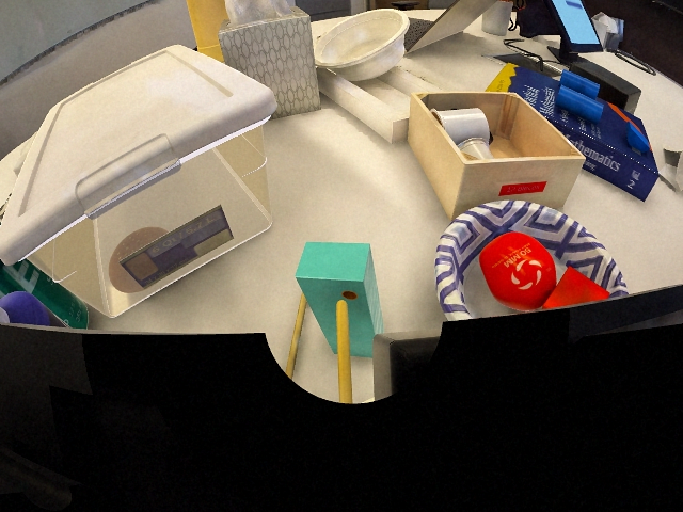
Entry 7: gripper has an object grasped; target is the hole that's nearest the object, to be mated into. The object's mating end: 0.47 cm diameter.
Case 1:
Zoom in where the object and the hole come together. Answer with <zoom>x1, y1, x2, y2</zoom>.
<zoom>290, 240, 400, 350</zoom>
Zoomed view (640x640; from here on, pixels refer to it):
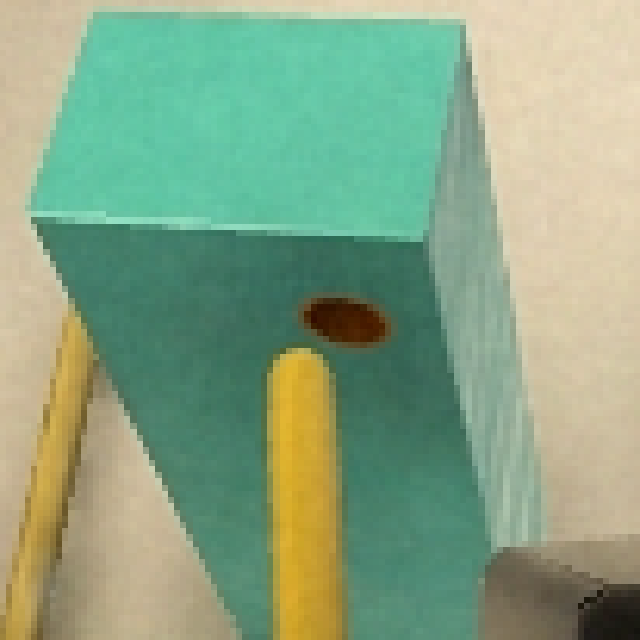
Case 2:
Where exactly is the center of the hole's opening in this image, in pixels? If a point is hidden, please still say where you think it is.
[345, 322]
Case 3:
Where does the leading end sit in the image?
[300, 361]
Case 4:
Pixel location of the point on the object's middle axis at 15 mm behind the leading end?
[307, 550]
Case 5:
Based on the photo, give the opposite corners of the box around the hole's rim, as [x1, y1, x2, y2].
[306, 300, 384, 343]
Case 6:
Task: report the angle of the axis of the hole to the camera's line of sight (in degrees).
59°
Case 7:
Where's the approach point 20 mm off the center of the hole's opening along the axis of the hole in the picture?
[295, 559]
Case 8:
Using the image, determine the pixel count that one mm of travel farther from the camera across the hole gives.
6.8
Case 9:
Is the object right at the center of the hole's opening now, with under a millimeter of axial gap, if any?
no
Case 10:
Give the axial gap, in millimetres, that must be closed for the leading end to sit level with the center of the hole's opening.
6.5 mm
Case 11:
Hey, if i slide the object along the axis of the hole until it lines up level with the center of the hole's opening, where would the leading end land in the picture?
[316, 286]
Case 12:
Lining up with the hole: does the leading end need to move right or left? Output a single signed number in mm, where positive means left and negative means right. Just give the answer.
-2.7
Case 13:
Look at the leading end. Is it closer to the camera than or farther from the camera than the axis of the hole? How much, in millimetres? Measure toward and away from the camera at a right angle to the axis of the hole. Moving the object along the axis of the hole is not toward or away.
closer, 4.1 mm
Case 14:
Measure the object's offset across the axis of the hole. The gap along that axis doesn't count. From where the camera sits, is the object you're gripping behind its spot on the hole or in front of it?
In front
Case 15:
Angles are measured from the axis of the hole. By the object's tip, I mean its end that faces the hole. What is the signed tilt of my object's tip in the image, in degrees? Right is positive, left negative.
-13°
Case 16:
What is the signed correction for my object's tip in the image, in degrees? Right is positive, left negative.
13°
